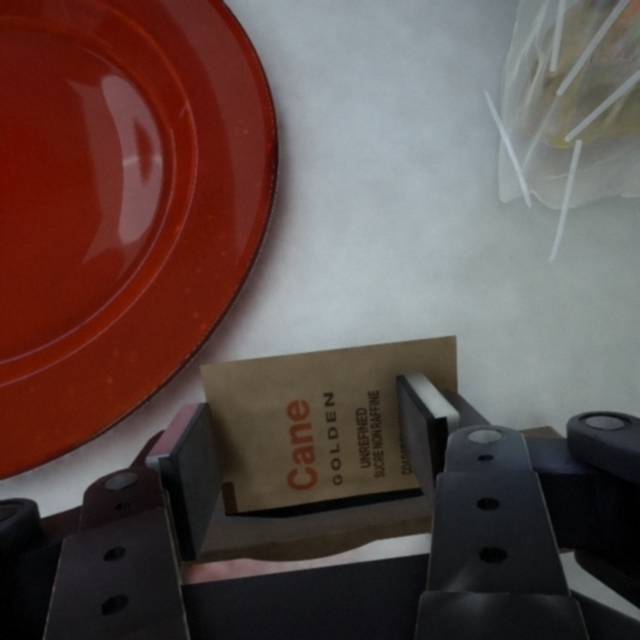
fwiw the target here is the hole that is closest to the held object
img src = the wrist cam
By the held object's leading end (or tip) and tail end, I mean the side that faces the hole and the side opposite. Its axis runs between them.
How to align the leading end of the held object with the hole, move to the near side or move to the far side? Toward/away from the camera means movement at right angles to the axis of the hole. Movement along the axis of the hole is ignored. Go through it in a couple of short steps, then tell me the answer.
Leading end at (344, 497), hole at (345, 500)
Gap along the axis ≈ 5.6 mm
Pushed straight in, it lands at (346, 515)
Its miss has a component of 15.2 px to the near side
Scale that way ≈ 2.26 px/mm
Offset = 15.2 / 2.26 = 6.7 mm
So: Far side

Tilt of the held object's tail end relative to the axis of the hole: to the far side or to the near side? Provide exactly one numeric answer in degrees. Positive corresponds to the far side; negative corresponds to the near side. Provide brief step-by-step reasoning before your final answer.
Leading end at (344, 497)
30 mm back along its center line: (333, 395)
If it were straight, that would be at (332, 396)
The difference has a component of 0.3 px to the far side
At about 1.65 px/mm, that's 0.3 / 1.65 = 0.2 mm
Its tail end leans asin(0.2 / 30) = 0° that way
So: 0

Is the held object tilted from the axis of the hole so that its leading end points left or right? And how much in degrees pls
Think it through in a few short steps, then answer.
Leading end at (344, 497)
30 mm back along its center line: (333, 395)
If it were straight, that would be at (332, 396)
The difference has a component of 0.9 px right
At about 3.93 px/mm, that's 0.9 / 3.93 = 0.2 mm
Its tail end leans asin(0.2 / 30) = 0° that way
So: 0°
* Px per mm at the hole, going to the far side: 2.2
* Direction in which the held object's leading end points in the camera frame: [0.10, 0.96, 0.27]
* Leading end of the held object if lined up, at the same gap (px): (343, 482)
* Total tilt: 1°
